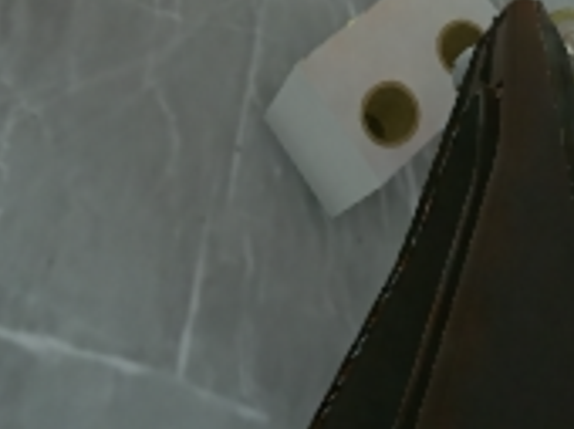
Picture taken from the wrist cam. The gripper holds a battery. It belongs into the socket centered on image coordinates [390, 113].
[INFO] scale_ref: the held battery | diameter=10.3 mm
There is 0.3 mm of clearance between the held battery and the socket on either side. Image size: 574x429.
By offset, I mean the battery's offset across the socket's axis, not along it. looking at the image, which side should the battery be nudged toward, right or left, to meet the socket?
left
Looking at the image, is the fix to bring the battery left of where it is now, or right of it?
The fix is to bring it left.
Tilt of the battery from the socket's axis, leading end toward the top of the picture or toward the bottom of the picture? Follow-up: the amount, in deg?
8° up
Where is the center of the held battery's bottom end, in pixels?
(478, 77)
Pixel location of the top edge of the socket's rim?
(392, 85)
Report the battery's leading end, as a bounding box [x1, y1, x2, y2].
[451, 47, 504, 108]
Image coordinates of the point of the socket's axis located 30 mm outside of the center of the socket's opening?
(430, 76)
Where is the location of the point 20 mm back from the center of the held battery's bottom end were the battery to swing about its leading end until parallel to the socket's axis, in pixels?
(517, 46)
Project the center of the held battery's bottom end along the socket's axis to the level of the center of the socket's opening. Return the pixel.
(427, 117)
